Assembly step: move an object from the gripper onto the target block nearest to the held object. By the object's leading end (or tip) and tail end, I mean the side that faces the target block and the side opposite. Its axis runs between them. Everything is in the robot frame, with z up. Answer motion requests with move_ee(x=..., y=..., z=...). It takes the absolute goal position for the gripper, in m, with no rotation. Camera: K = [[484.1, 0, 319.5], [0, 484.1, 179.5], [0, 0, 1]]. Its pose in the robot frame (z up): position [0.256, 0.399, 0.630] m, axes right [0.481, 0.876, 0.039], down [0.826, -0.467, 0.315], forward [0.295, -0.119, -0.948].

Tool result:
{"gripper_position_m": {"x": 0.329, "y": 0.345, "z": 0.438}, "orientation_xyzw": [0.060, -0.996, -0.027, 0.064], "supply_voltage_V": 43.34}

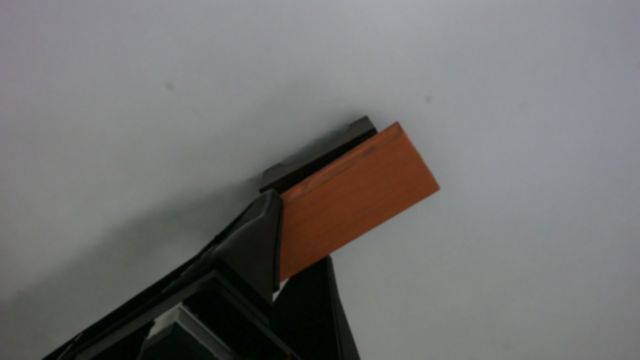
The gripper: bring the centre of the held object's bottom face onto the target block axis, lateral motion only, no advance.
move_ee(x=0.328, y=0.349, z=0.438)
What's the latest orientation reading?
[0.060, -0.996, -0.027, 0.064]
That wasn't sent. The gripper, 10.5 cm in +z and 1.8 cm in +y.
move_ee(x=0.329, y=0.363, z=0.543)
